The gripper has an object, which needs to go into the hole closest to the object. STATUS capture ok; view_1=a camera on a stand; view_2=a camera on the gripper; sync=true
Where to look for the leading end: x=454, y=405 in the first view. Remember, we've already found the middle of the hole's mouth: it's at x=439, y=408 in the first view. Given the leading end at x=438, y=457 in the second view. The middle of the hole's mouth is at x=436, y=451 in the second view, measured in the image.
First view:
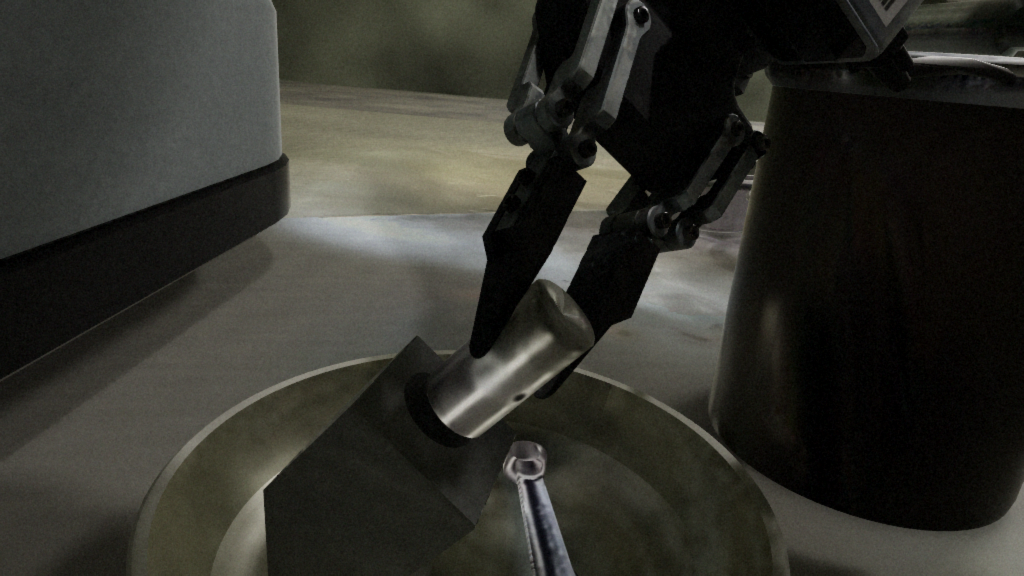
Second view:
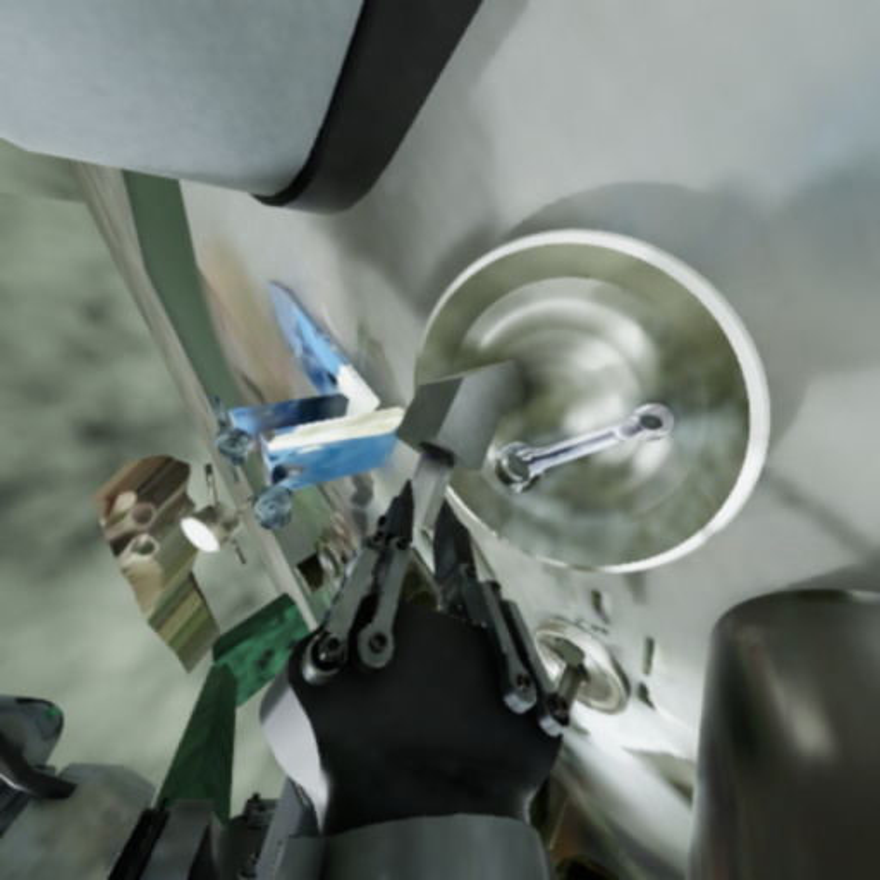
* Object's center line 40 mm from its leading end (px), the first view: x=550, y=325
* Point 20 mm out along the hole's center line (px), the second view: x=423, y=478
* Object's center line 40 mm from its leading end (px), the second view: x=417, y=514
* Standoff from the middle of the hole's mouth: 2.9 mm
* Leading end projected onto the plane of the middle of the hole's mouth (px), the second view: x=440, y=453
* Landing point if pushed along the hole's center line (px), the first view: x=448, y=410

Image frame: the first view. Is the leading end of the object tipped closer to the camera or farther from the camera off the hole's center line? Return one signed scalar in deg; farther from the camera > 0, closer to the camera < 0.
-4.8

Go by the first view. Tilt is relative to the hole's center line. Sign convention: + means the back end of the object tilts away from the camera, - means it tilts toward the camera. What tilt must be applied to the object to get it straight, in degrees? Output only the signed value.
-4.8

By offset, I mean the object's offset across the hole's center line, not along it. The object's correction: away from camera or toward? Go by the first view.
Toward the camera.

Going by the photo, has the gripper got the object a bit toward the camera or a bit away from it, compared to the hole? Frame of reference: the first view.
A bit away from the camera, 2.6 mm.

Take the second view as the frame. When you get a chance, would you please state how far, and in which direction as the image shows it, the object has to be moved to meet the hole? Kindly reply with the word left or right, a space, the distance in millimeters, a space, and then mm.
left 3.3 mm
